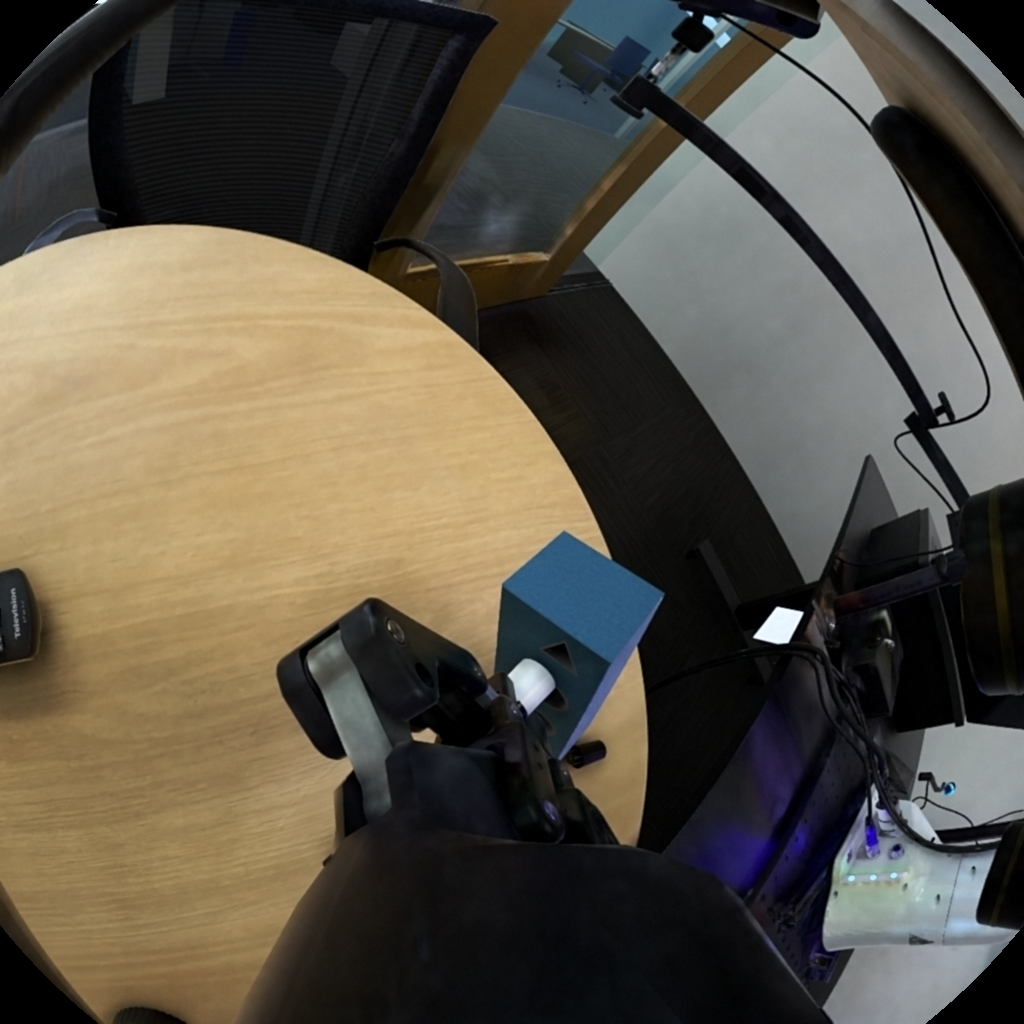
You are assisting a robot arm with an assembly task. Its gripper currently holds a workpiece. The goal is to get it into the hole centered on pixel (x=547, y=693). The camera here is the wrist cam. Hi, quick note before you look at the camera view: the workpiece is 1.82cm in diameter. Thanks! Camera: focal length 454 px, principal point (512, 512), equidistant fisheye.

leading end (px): (538, 673)
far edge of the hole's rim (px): (541, 699)
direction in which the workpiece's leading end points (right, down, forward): [0.66, -0.49, 0.58]
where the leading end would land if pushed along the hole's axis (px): (541, 671)
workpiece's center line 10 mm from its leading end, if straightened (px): (523, 689)
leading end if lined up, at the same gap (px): (545, 695)

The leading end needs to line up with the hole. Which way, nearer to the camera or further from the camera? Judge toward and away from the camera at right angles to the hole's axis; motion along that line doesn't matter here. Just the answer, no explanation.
further
